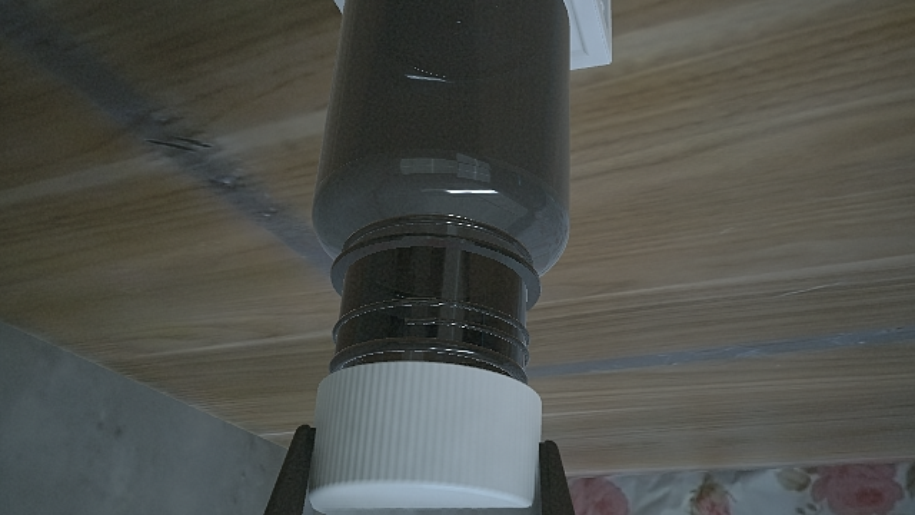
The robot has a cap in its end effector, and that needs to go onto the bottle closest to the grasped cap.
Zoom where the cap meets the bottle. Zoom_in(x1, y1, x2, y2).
zoom_in(250, 185, 580, 515)
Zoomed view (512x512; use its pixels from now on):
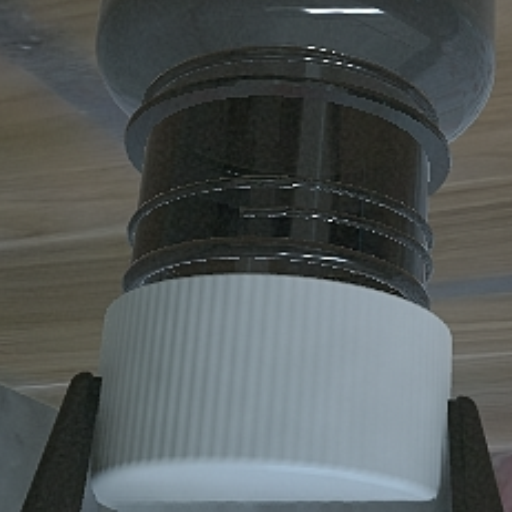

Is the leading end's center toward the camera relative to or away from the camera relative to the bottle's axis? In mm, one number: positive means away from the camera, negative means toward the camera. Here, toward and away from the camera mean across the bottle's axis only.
2.1

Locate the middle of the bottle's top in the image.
(275, 309)

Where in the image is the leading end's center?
(278, 331)

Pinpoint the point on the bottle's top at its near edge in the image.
(279, 254)

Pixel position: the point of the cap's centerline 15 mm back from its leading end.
(268, 472)

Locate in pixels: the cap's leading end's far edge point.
(274, 378)

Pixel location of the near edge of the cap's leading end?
(283, 273)

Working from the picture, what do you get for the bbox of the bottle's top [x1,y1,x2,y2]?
[121, 253, 429, 356]

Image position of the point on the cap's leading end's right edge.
(450, 343)

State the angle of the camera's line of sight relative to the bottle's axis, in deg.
72°

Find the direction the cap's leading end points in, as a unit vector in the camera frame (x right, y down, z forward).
[0.05, -0.89, 0.44]

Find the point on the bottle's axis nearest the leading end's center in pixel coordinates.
(274, 325)

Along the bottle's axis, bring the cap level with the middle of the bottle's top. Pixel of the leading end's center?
(279, 316)

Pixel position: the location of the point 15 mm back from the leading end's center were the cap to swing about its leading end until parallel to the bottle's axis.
(267, 471)
